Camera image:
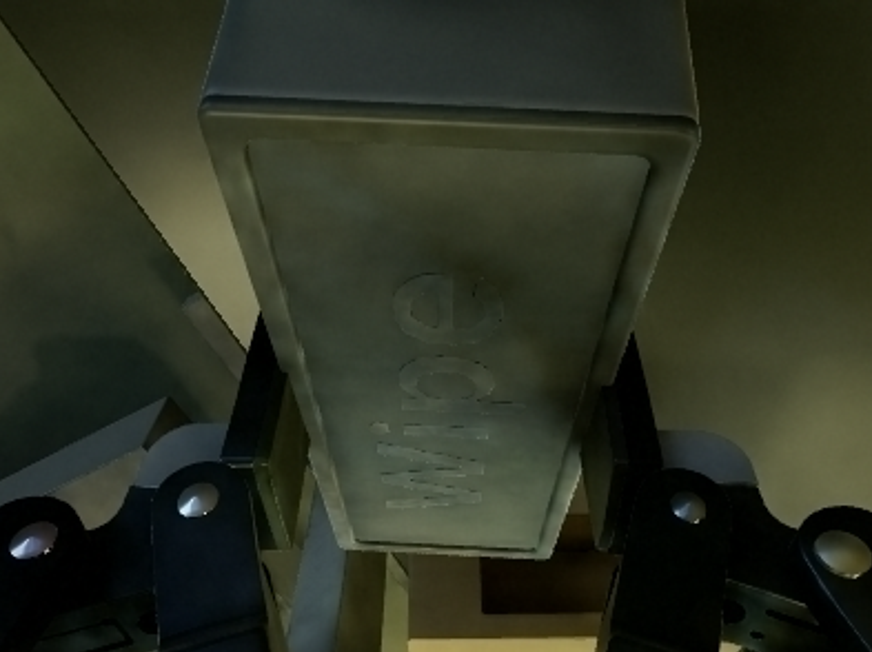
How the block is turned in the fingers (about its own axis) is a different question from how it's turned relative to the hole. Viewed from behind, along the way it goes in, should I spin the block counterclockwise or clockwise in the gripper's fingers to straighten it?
counterclockwise

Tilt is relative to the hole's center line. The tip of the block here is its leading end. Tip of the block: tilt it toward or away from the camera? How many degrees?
Toward, 4°

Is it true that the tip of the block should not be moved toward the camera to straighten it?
No

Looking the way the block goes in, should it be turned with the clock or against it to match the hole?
Against it

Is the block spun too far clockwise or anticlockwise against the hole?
clockwise

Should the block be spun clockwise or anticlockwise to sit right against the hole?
anticlockwise

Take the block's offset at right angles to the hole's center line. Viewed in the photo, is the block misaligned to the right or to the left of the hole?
Left
